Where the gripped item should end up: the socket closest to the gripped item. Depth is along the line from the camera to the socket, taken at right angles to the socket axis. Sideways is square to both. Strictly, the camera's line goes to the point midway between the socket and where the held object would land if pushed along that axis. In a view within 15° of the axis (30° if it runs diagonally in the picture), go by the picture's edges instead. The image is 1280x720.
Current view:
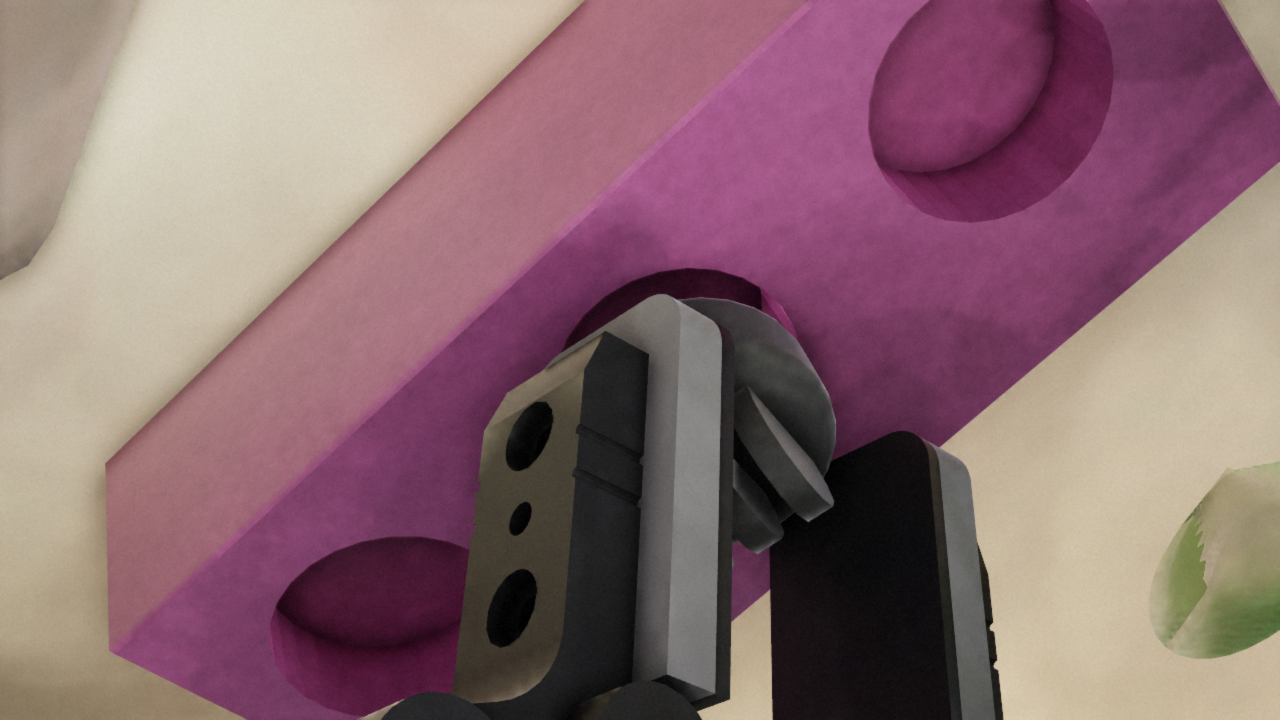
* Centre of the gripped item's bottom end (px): [690, 400]
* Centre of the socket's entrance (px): [680, 379]
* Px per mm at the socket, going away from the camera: 7.0
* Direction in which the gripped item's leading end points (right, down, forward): [-0.25, -0.58, 0.78]
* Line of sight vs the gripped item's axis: 41°

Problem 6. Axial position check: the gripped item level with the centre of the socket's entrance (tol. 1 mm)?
No
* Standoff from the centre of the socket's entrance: 6.4 mm
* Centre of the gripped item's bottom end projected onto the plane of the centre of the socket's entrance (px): [672, 367]

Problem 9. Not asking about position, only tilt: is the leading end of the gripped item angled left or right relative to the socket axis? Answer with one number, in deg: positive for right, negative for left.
+3

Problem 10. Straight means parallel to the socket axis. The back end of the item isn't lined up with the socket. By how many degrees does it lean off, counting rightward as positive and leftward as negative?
-3°

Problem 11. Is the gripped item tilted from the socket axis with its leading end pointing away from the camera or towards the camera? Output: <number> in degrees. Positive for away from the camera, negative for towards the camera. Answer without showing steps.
-1

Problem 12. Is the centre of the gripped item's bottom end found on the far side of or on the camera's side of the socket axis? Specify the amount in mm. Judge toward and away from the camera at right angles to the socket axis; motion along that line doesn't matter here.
Camera's side, 2.1 mm

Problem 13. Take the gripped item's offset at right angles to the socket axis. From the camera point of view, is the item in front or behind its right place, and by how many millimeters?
In front, 2.1 mm
